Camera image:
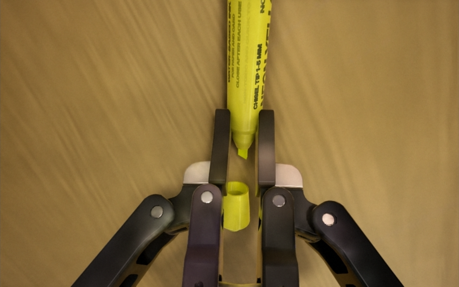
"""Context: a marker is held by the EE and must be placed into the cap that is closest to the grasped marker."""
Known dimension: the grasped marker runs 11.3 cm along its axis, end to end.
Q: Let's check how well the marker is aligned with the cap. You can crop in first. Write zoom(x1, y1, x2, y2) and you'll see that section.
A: zoom(200, 90, 330, 220)
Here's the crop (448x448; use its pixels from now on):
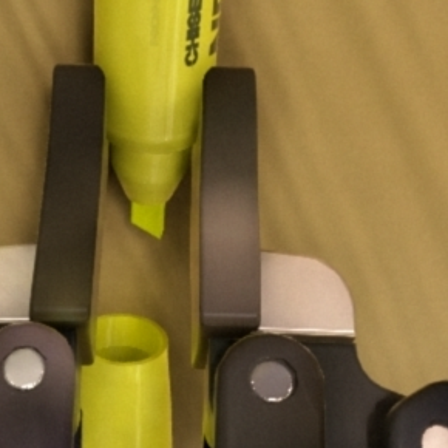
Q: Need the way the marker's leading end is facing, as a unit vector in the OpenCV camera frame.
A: [-0.01, 0.81, 0.58]
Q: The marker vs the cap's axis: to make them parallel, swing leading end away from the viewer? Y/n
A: No
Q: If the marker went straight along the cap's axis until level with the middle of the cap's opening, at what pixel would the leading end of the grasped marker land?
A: x=147, y=329
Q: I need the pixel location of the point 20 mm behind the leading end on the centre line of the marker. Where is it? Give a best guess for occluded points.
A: x=158, y=125
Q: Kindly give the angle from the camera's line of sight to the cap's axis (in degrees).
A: 55°
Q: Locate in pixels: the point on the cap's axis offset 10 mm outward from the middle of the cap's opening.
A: x=125, y=286
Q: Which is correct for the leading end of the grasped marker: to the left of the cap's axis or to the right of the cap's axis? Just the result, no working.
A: Right
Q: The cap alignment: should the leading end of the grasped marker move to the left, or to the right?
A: Left
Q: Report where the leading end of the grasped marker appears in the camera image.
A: x=152, y=232
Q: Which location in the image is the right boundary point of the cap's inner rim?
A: x=162, y=340
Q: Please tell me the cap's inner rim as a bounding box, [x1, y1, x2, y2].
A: [83, 316, 162, 362]
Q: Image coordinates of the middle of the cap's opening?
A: x=122, y=338
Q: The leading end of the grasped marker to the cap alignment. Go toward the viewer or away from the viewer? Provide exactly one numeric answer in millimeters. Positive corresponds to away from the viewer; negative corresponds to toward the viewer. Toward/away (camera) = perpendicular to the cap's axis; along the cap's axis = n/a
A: -3.0
